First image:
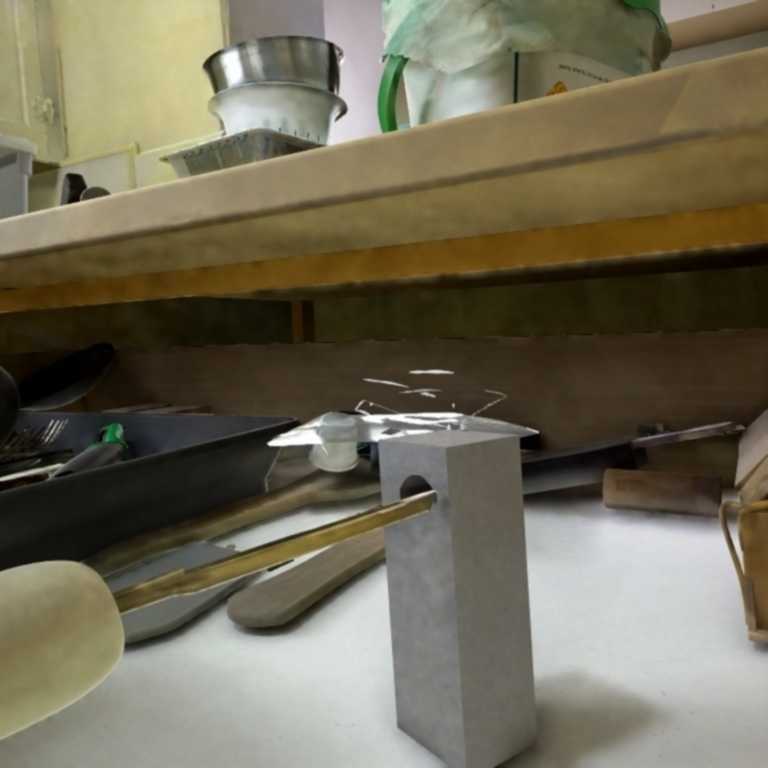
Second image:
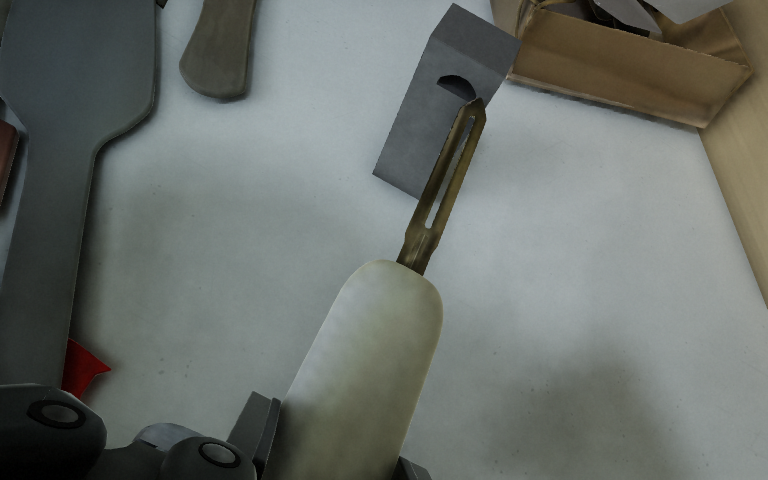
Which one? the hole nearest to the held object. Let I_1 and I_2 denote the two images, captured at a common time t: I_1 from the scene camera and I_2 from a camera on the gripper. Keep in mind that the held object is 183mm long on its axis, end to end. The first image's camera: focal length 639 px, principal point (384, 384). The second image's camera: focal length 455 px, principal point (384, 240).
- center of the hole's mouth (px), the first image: (417, 490)
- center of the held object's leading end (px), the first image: (435, 491)
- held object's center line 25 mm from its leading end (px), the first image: (344, 528)
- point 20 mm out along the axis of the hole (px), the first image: (344, 505)
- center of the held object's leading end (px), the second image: (480, 98)
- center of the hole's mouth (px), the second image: (458, 86)
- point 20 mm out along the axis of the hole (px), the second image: (438, 122)
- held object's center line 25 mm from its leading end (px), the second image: (456, 153)
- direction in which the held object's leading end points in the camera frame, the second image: [0.39, -0.82, 0.43]
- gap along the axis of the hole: 1.1 mm
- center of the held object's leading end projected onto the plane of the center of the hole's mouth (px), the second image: (481, 96)
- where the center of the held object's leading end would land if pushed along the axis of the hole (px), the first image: (439, 490)

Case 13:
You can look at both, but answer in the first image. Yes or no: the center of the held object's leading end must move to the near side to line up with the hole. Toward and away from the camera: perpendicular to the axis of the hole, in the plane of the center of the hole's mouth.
no

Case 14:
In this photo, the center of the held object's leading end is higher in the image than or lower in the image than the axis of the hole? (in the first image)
lower

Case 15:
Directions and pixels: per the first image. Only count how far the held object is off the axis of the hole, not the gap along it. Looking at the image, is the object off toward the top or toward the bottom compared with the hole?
It's off toward the bottom of the image.

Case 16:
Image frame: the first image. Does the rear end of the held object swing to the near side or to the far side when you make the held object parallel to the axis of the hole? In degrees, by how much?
far side, 1°

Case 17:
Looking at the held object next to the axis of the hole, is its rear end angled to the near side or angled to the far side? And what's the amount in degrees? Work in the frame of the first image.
near side, 1°

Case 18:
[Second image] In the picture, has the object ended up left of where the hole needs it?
No

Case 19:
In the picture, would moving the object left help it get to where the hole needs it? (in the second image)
Yes
